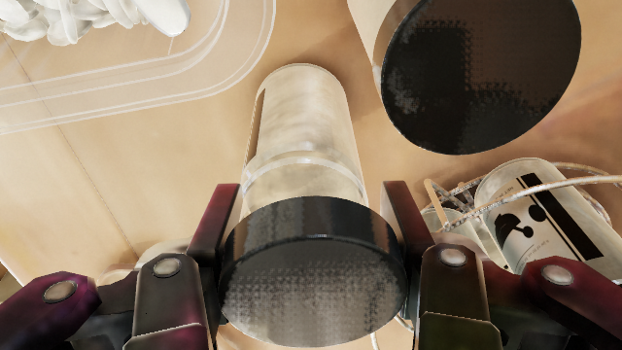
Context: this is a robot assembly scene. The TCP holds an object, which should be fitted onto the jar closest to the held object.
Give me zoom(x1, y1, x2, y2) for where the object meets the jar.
zoom(170, 50, 450, 330)
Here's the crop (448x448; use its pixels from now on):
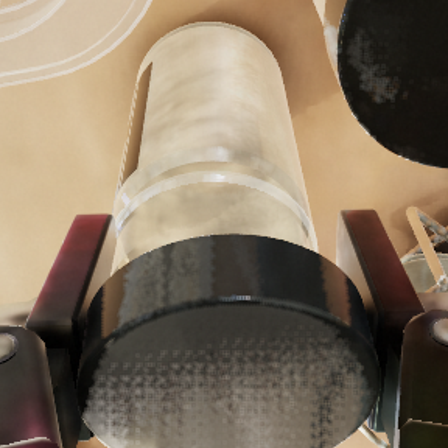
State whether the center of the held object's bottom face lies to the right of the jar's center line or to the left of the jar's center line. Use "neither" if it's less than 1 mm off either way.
Right
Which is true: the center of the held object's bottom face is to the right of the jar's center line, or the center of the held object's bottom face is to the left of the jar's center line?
Right
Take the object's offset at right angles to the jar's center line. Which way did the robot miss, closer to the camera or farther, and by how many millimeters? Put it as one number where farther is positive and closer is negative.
-8.6 mm
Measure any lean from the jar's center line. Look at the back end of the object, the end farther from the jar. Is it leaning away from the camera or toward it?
Away
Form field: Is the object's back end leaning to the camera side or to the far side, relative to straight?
The back end leans 4° to the far side.
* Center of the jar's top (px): [213, 306]
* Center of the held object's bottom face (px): [226, 335]
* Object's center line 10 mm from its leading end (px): [229, 388]
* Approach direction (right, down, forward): [-0.04, -0.59, 0.81]
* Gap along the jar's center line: 15.1 mm
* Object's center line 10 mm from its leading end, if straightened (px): [228, 385]
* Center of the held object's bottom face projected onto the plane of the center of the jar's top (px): [222, 271]
